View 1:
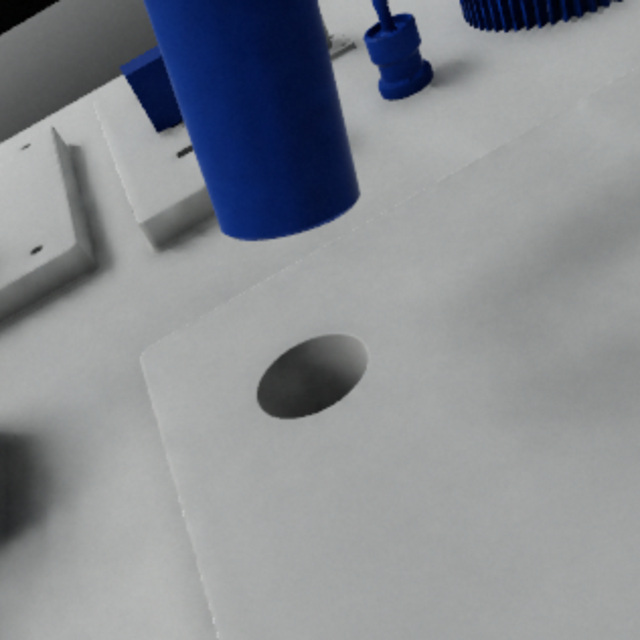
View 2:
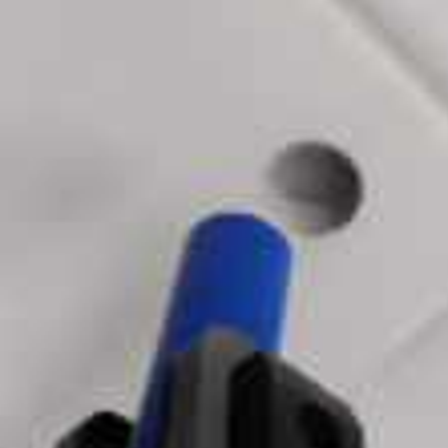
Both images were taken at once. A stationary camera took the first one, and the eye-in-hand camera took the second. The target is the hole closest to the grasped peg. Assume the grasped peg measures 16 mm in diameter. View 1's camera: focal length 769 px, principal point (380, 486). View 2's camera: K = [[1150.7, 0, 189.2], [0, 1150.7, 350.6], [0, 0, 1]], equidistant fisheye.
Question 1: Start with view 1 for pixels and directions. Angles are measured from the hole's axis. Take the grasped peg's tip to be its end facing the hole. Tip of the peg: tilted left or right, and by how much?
Left by 11°
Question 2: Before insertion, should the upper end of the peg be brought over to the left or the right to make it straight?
left
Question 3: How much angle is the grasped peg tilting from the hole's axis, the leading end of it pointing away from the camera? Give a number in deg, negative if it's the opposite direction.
-8
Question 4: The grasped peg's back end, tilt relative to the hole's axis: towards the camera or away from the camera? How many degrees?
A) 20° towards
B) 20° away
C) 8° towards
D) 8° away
D
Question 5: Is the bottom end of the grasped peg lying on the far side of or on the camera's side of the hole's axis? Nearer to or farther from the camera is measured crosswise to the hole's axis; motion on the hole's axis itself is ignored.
camera's side
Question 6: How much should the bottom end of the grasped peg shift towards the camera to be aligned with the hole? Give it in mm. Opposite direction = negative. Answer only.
-6.6
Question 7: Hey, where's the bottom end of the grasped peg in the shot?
(291, 213)
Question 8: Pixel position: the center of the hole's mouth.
(311, 373)
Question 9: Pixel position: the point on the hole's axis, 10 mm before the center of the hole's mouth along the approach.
(280, 318)
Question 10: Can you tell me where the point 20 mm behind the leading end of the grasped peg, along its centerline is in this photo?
(234, 8)
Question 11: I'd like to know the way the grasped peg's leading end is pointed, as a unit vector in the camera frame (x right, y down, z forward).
[0.21, 0.78, 0.59]
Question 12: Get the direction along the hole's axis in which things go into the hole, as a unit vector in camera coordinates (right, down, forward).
[0.35, 0.62, 0.70]
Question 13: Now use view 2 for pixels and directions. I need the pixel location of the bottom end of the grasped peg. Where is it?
(238, 254)
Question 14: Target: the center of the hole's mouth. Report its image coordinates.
(310, 190)
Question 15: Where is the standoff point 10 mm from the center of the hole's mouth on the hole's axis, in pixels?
(308, 215)
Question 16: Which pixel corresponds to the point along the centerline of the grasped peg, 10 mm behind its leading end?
(228, 300)
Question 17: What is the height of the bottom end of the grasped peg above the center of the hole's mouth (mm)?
24.8 mm
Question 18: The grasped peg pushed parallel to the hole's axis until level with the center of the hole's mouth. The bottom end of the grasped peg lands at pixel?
(250, 188)
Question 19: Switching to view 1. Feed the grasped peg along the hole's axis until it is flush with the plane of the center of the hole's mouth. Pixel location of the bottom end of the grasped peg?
(370, 374)
